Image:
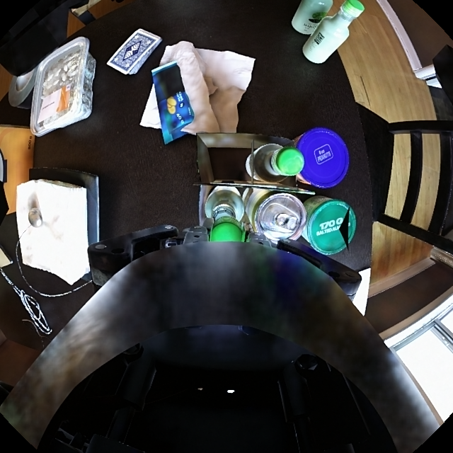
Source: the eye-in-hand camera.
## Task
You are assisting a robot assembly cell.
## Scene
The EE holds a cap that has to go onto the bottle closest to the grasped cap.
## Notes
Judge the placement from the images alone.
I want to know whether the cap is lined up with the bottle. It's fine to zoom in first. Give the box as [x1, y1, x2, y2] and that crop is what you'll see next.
[180, 180, 280, 280]
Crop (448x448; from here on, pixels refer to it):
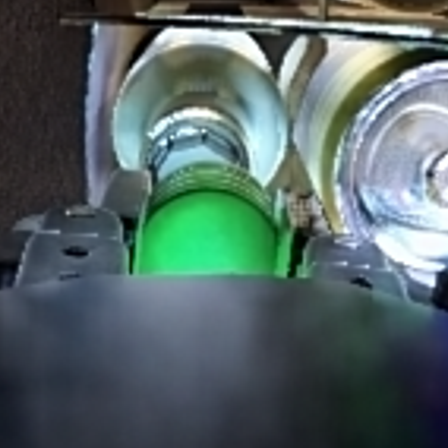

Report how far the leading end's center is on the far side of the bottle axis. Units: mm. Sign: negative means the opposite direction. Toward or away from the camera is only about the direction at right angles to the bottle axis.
5

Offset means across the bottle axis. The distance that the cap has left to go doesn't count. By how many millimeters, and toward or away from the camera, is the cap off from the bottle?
5 mm away from the camera.

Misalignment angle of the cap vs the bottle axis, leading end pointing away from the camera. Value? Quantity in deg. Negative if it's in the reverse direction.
-3

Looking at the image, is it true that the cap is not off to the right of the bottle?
No

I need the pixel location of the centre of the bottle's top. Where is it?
(196, 190)

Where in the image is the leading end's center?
(208, 223)

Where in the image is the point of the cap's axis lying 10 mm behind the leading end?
(208, 242)

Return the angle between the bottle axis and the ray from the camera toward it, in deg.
14

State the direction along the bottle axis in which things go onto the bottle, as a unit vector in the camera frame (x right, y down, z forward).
[0.01, -0.27, 0.96]

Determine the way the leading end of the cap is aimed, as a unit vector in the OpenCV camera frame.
[0.01, -0.32, 0.95]

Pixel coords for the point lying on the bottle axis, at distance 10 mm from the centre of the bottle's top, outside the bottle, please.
(195, 203)

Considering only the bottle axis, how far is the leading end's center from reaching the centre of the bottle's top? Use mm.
Unclear from nearly end-on: about 0 to 13 mm. A side view would help.

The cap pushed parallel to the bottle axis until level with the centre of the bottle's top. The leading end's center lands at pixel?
(209, 215)

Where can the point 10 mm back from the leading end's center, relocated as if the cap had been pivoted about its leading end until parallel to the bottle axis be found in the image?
(208, 239)
